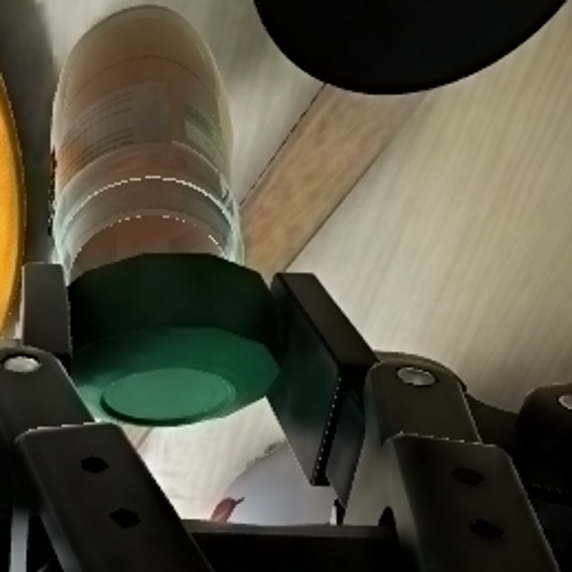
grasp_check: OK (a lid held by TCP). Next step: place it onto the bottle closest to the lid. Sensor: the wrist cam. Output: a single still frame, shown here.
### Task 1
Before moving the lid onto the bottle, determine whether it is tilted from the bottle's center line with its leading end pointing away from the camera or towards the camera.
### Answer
Towards
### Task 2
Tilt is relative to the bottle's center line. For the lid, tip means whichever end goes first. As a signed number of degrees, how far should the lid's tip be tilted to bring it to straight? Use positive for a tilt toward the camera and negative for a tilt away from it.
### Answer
-24°
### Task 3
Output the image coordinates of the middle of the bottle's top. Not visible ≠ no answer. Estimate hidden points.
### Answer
[148, 287]
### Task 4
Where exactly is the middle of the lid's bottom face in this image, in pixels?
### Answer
[159, 314]
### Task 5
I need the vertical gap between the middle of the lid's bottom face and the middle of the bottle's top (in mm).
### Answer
9.1 mm
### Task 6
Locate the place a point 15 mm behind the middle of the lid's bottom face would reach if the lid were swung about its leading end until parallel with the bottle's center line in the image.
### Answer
[162, 365]
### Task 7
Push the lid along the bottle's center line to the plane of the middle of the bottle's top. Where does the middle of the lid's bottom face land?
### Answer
[157, 286]
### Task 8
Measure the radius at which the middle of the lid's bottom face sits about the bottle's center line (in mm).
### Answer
1.8 mm
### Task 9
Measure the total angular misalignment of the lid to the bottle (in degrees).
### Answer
24°
